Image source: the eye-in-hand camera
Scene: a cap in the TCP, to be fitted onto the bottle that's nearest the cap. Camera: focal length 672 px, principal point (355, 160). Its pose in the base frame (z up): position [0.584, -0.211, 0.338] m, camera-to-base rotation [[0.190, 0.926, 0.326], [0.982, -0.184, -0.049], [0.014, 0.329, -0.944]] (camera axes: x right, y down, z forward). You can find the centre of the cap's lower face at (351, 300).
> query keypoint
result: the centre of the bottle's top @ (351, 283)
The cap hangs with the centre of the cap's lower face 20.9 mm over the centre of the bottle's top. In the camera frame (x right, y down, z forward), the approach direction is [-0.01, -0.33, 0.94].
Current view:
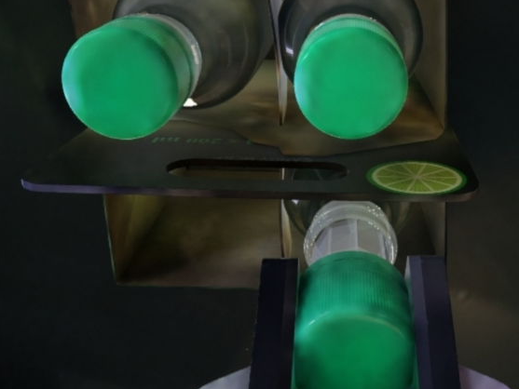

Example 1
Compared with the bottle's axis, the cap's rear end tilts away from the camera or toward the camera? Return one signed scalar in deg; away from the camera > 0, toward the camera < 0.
4
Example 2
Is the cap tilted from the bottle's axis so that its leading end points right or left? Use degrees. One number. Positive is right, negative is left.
-1
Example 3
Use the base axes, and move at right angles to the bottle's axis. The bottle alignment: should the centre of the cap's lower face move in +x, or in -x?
+x
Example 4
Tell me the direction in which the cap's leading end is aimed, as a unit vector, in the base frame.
[-0.07, -0.01, -1.00]
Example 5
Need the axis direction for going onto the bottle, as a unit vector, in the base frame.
[0.00, 0.00, -1.00]
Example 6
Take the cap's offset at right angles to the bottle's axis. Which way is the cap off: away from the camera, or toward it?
toward
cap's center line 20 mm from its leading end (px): (354, 361)
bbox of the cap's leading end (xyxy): [292, 250, 408, 348]
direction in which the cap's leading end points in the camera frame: [-0.04, -0.39, 0.92]
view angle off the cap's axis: 35 deg
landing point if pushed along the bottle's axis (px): (350, 256)
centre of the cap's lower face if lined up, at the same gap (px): (351, 331)
